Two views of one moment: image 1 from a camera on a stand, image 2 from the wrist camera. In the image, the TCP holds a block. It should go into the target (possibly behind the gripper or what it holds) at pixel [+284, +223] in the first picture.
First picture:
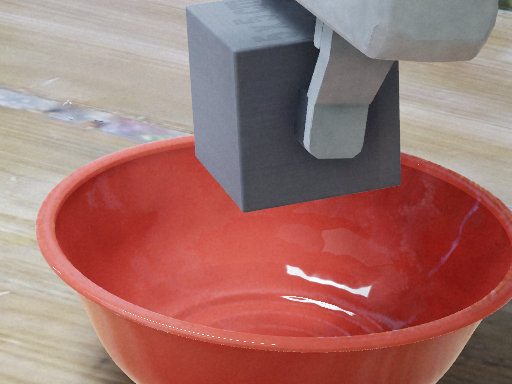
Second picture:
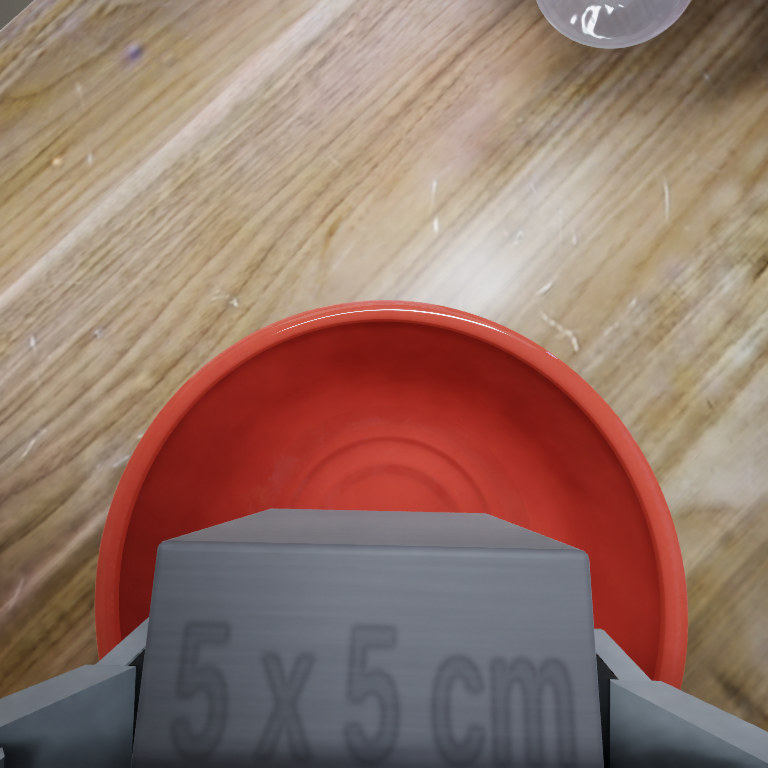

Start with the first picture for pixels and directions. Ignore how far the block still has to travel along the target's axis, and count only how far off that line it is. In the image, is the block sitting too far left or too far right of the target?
Right
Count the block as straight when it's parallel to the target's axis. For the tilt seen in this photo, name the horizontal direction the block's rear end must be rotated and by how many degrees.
Right, 6°
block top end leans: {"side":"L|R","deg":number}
{"side":"L","deg":6}
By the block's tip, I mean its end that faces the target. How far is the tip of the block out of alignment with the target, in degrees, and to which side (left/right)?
6 degrees, right
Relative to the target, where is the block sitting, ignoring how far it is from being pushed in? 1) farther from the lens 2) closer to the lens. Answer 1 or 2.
1
